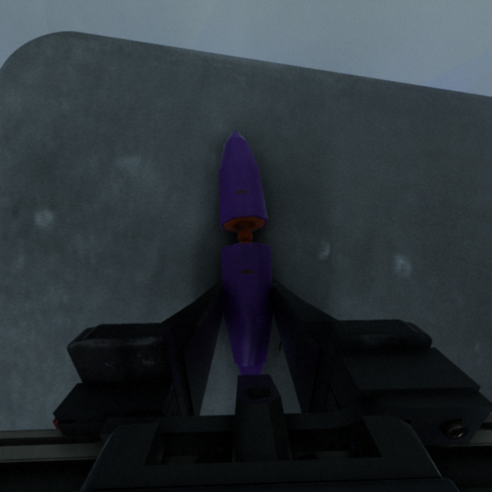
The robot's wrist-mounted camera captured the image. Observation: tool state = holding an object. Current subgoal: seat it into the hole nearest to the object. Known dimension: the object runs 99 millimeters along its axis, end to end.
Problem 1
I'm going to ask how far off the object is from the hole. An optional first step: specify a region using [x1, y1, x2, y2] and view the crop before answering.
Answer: [200, 170, 300, 270]
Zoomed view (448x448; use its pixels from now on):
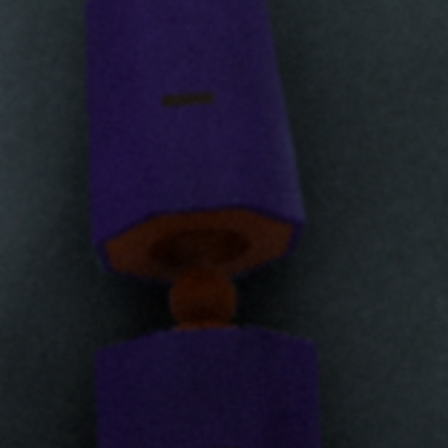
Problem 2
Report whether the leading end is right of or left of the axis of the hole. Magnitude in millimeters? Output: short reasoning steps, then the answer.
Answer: Leading end at (201, 268), hole at (199, 248)
Gap along the axis ≈ 3.4 mm
Pushed straight in, it lands at (199, 249)
Its miss has a component of 0.1 px right
Scale that way ≈ 6.01 px/mm
Offset = 0.1 / 6.01 = 0.0 mm
Answer: 0.0 mm
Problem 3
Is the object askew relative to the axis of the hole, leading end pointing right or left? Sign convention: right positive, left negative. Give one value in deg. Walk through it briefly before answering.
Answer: Leading end at (201, 268)
20 mm back along its center line: (206, 386)
If it were straight, that would be at (213, 386)
The difference has a component of 7.2 px left
At about 6.27 px/mm, that's 7.2 / 6.27 = 1.1 mm
Its back end leans asin(1.1 / 20) = 3° that way, so its leading end points right
Answer: 3
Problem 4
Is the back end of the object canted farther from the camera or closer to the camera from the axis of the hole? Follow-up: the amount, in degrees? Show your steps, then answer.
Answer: If it were straight, the object would be seen about 71° from end-on
It's seen about 70° from end-on
Its back end leans 71 - 70 = 1° closer to the camera, so its leading end points farther from the camera
Answer: 1° closer
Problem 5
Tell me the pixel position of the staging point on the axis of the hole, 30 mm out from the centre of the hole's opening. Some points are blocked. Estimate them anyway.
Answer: (217, 427)
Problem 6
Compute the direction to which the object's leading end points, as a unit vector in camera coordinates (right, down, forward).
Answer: [-0.04, -0.97, 0.25]
